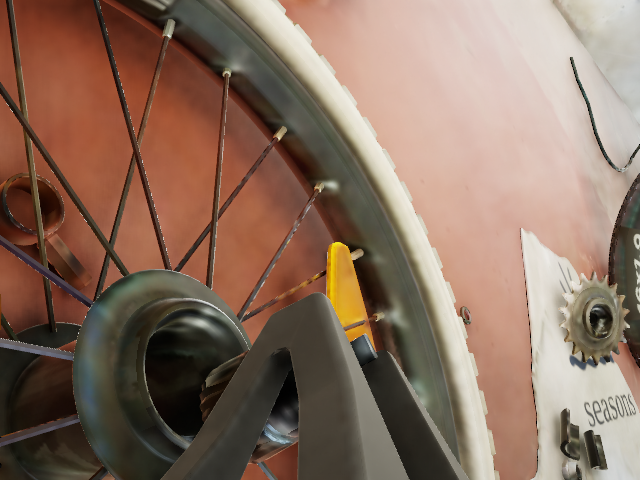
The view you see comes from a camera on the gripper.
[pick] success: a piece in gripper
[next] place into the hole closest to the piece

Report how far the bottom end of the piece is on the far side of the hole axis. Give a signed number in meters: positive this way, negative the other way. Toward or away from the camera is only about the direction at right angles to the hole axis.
-0.0026
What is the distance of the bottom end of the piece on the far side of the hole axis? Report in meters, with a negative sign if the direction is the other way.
-0.0026
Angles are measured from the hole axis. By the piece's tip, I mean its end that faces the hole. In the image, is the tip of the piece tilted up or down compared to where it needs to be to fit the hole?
down
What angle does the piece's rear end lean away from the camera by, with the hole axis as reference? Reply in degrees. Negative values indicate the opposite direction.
9
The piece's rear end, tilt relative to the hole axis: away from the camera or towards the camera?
Away
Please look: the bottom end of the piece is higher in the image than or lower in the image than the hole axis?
Lower
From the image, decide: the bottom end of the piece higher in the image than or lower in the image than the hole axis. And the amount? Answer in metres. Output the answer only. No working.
Lower, 0.0122 m
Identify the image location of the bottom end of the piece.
[231, 418]
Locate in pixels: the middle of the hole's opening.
[203, 372]
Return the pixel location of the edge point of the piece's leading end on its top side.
[212, 373]
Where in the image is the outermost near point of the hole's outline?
[148, 386]
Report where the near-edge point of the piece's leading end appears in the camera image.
[201, 427]
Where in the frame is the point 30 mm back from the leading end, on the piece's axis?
[332, 361]
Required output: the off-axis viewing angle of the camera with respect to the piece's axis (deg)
54°
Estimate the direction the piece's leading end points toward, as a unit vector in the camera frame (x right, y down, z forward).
[-0.78, 0.50, 0.38]
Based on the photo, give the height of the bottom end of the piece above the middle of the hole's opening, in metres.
0.0080 m
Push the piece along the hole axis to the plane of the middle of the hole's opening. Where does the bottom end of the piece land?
[208, 424]
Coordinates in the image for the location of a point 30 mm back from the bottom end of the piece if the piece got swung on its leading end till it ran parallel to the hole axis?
[331, 391]
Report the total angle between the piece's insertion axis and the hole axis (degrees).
14°
